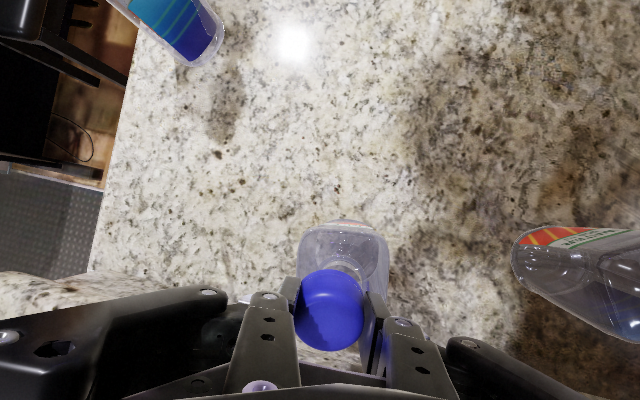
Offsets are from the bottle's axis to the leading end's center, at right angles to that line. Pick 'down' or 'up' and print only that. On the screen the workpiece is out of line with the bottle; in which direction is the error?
up
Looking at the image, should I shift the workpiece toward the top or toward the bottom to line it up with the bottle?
Shift it toward the bottom of the image.
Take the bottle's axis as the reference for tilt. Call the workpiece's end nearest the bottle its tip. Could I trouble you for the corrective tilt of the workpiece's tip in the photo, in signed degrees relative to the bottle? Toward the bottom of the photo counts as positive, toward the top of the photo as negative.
+21°
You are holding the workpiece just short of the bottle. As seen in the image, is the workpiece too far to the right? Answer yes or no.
No
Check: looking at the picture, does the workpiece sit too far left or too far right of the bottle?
Too far left
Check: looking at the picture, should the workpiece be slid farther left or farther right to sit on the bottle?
Farther right
